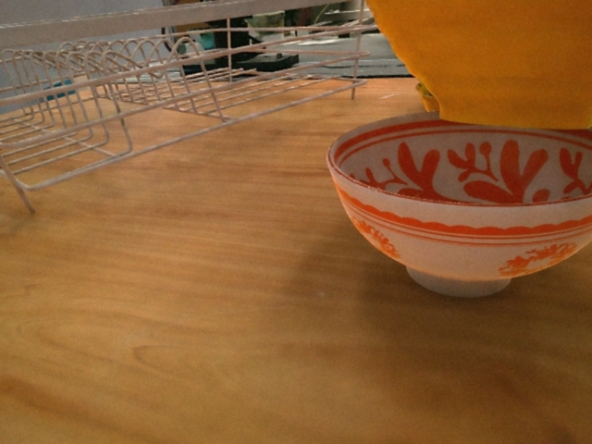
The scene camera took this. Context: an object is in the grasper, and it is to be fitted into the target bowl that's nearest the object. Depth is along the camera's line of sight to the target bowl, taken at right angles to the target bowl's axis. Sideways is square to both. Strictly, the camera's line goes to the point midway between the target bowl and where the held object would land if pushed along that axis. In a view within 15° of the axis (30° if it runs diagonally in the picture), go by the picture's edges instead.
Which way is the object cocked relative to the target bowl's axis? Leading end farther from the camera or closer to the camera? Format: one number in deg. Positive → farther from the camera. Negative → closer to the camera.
-12

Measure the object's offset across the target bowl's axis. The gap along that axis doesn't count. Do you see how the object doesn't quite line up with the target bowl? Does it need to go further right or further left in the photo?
It needs to go further left.

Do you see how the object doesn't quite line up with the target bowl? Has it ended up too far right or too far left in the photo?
It's ended up too far right.

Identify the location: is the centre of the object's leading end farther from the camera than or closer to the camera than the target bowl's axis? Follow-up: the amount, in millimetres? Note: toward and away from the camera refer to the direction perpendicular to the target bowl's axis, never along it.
12.3 mm farther

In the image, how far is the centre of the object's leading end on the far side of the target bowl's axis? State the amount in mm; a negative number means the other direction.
12.3
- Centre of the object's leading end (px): [510, 122]
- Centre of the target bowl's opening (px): [468, 145]
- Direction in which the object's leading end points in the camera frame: [-0.04, 0.95, 0.30]
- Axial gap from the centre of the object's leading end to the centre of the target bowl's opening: 6.7 mm
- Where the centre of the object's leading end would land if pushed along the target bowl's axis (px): [508, 137]
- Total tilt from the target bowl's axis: 12 degrees
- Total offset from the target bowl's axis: 19.2 mm
